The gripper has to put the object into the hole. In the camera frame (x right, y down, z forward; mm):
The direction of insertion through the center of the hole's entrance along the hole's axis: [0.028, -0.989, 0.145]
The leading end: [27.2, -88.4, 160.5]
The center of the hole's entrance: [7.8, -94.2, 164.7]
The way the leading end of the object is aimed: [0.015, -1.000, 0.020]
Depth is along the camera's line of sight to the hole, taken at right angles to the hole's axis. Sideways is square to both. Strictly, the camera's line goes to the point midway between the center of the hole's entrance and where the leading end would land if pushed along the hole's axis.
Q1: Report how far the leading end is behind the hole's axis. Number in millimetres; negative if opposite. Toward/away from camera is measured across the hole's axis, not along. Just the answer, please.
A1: -1.4
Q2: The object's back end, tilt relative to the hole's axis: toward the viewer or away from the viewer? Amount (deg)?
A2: away, 7 degrees
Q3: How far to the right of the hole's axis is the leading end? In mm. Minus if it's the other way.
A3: 19.8
